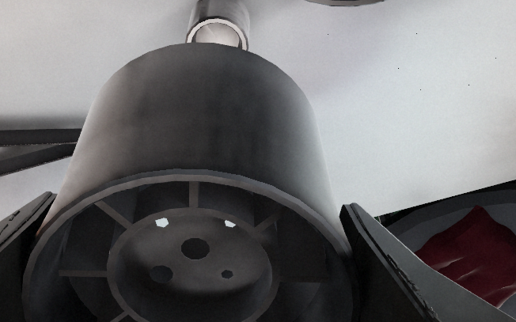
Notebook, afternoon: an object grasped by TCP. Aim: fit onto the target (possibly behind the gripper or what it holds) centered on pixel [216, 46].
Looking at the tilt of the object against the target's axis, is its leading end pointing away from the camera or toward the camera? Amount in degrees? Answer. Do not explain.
Toward, 0.5 degrees
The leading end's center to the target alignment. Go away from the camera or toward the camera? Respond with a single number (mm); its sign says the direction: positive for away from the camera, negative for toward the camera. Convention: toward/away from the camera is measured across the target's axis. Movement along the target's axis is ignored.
-1.9
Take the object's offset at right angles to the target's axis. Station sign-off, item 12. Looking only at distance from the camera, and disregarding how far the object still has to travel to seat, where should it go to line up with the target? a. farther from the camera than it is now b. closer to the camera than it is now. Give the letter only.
b
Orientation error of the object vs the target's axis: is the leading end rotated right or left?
Left
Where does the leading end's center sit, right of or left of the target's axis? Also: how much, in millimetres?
Left, 0.2 mm
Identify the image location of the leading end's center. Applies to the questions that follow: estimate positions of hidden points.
(202, 148)
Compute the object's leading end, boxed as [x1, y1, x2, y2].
[84, 41, 319, 240]
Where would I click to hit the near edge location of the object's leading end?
(215, 41)
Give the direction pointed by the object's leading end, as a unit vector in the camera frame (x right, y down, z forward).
[0.01, -0.52, 0.85]
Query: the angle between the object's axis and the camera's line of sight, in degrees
32.8 degrees
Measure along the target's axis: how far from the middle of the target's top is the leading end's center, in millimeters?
51.0 mm
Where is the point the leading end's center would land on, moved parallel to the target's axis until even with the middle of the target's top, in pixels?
(214, 52)
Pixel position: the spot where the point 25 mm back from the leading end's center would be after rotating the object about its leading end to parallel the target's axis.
(193, 217)
